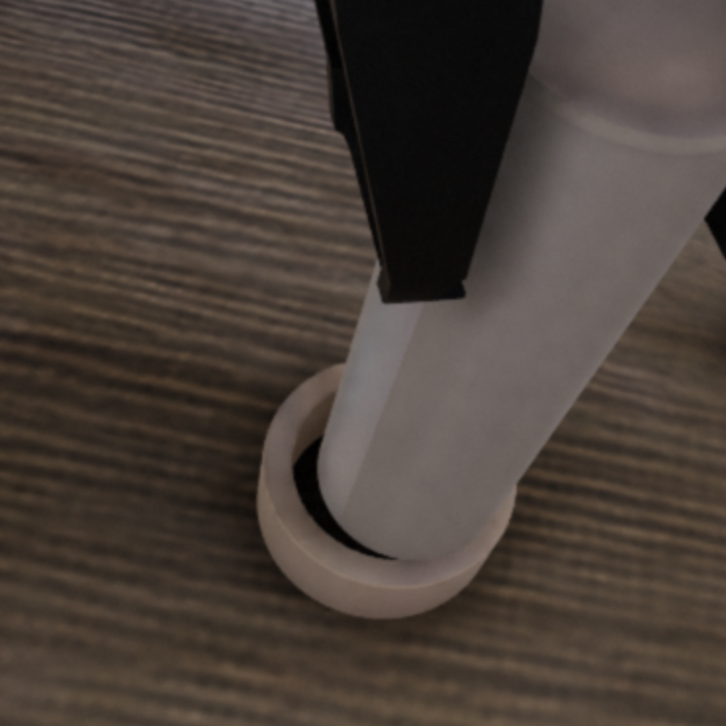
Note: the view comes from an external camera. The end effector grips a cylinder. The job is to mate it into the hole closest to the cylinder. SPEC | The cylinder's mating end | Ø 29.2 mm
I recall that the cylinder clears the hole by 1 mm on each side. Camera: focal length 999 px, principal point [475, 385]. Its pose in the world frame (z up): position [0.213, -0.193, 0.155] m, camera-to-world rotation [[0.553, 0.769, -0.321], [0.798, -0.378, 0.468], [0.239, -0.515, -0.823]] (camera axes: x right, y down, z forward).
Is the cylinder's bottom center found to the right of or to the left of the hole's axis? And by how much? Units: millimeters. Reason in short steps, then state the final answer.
Bottom at [410, 473], hole at [393, 464]
Gap along the axis ≈ 0.5 mm
Pushed straight in, it lands at [409, 475]
Its miss has a component of 18.6 px to the right
Scale that way ≈ 6.34 px/mm
Offset = 18.6 / 6.34 = 2.9 mm
Answer: Right, 2.9 mm

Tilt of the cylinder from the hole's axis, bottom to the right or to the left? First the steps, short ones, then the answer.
Bottom at [410, 473]
50 mm back along its center line: [500, 286]
If it were straight, that would be at [489, 283]
The difference has a component of 11.4 px to the right
At about 8.6 px/mm, that's 11.4 / 8.6 = 1.3 mm
Its rear end leans asin(1.3 / 50) = 1° that way, so its bottom points to the left
Answer: Left

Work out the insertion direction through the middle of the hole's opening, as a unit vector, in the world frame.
[0.00, 0.00, -1.00]

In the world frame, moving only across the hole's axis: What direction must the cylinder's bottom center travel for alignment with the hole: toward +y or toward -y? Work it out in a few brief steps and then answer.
Move to the right ≈ -2.9 mm, along [0.79, 0.62, 0.00]
Move further from the camera ≈ 0.8 mm, along [-0.62, 0.79, 0.00]
y: -2.9 × 0.62 + 0.8 × 0.79 = -1.2 mm
Answer: -y

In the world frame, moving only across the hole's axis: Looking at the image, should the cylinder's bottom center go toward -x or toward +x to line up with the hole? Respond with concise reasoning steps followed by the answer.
Move to the right ≈ -2.9 mm, along [0.79, 0.62, 0.00]
Move further from the camera ≈ 0.8 mm, along [-0.62, 0.79, 0.00]
x: -2.9 × 0.79 + 0.8 × -0.62 = -2.8 mm
Answer: -x

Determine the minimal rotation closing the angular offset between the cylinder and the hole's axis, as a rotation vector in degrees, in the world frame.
[1, -1, 0]

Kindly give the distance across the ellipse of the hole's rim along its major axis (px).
201 px

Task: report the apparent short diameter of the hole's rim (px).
176 px

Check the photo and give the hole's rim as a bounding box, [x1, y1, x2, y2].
[292, 379, 491, 558]

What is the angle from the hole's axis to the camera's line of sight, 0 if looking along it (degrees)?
29°

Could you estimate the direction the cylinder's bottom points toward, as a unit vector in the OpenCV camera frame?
[-0.26, 0.51, 0.82]
